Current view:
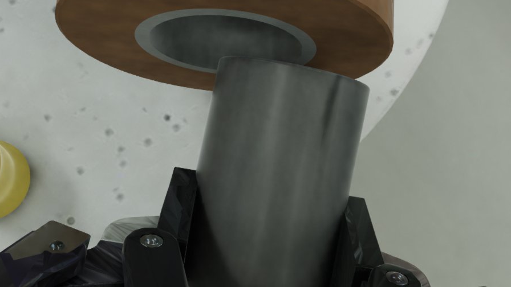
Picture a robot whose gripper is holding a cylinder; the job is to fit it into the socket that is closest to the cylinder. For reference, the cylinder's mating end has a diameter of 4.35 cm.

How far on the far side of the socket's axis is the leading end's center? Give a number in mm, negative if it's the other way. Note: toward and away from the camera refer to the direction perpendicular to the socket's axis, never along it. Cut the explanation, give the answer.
-2.7
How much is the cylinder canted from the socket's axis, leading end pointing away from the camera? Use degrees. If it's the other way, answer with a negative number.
-12.5
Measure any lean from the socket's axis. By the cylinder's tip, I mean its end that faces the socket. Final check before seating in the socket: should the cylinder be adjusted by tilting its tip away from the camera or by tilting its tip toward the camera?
It should be adjusted by tilting its tip 12.5° away from the camera.
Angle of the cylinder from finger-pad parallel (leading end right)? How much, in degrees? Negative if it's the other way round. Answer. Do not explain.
+1.9
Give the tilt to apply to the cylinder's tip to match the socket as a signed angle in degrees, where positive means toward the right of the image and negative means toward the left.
-7.5°
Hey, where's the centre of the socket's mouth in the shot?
[226, 46]
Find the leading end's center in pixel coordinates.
[294, 73]
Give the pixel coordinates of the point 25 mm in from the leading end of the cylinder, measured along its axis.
[277, 159]
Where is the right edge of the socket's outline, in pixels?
[302, 51]
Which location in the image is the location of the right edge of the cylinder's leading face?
[369, 88]
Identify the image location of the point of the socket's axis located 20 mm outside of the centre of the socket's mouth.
[220, 112]
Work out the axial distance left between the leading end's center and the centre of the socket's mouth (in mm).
7.7
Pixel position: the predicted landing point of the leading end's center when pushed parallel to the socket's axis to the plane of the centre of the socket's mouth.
[296, 48]
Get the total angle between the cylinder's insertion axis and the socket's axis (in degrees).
14.6
